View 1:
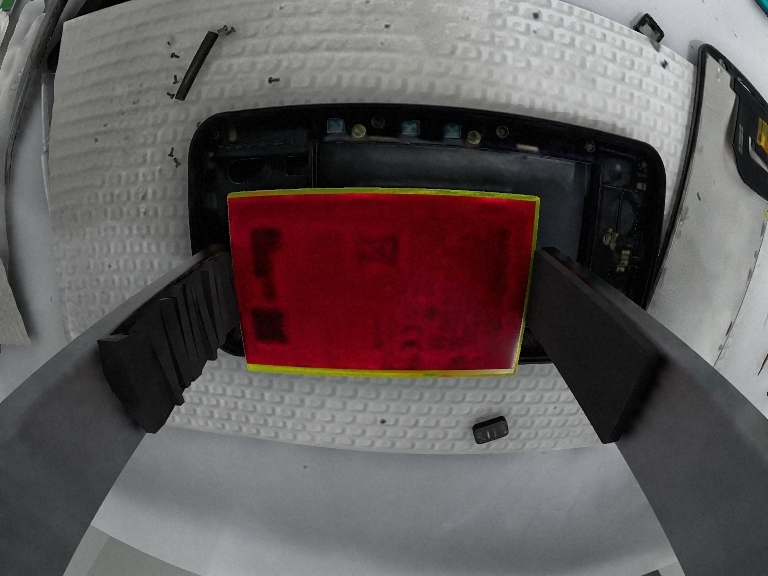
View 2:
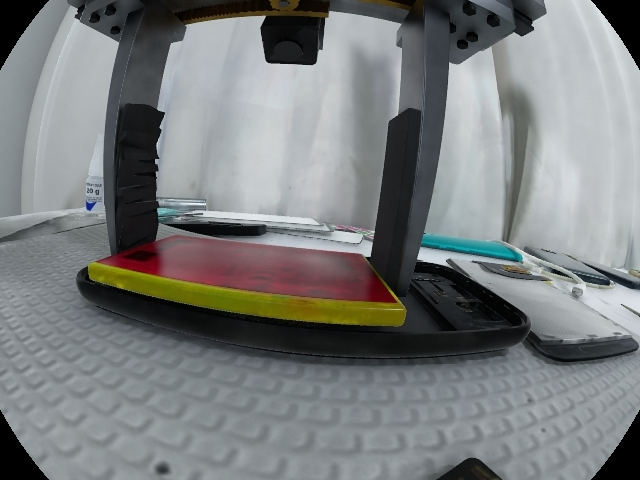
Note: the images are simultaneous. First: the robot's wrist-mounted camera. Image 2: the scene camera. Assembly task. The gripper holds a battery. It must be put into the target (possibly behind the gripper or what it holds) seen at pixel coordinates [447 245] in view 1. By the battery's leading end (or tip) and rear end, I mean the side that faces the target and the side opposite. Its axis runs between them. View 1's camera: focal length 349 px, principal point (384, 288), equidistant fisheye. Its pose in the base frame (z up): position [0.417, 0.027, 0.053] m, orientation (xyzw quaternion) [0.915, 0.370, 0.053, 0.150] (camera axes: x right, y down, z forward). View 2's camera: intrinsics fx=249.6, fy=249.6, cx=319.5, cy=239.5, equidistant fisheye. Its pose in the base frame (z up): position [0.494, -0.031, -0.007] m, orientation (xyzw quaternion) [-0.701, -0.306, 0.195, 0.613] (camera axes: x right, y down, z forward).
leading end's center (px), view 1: (381, 286)
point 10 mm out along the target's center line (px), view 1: (454, 254)
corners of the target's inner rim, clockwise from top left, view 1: (188, 121), (668, 152), (631, 356), (209, 352)
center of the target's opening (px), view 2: (302, 274)
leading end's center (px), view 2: (245, 274)
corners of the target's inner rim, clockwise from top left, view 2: (66, 274), (173, 236), (444, 263), (542, 323)
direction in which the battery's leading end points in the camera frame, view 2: [-0.10, 0.98, 0.17]
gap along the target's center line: 1.5 mm
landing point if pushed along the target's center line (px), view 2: (245, 279)
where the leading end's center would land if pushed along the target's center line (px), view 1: (381, 284)

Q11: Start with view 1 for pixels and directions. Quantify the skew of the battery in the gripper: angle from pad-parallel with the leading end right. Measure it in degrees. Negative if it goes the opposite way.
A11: 0

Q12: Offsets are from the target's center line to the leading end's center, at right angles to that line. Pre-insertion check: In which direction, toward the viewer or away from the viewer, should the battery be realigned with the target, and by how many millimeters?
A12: Toward the viewer, 5.4 mm

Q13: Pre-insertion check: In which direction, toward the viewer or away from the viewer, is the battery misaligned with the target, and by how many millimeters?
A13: Away from the viewer, 5.4 mm

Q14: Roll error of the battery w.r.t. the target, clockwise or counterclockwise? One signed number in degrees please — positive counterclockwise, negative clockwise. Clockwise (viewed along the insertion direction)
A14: 1
